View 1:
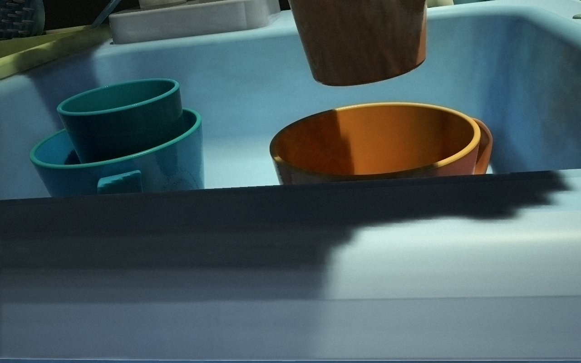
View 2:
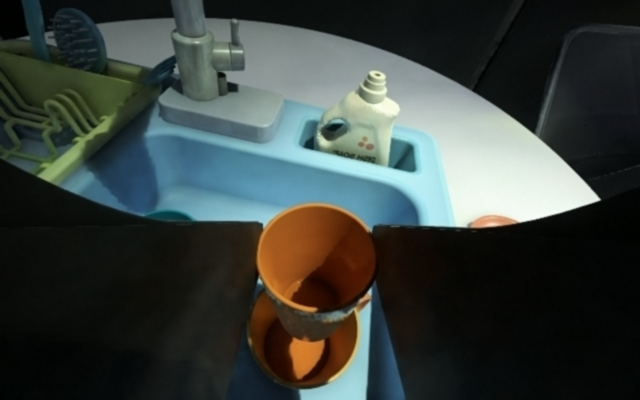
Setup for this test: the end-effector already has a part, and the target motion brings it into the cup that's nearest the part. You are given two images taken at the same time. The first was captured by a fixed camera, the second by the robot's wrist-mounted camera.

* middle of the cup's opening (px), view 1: x=370, y=133
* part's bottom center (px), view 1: x=368, y=68
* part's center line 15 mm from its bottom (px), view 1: x=360, y=11
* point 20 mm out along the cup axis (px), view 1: x=366, y=63
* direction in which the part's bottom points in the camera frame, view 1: [0.21, 0.88, 0.42]
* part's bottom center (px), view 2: x=311, y=307
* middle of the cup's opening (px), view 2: x=305, y=321
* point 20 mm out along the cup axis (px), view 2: x=310, y=307
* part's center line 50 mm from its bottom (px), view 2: x=317, y=253
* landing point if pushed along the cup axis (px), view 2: x=306, y=321
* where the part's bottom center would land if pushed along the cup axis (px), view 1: x=372, y=132
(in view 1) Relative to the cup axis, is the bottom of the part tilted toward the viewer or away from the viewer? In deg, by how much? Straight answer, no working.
away, 1°
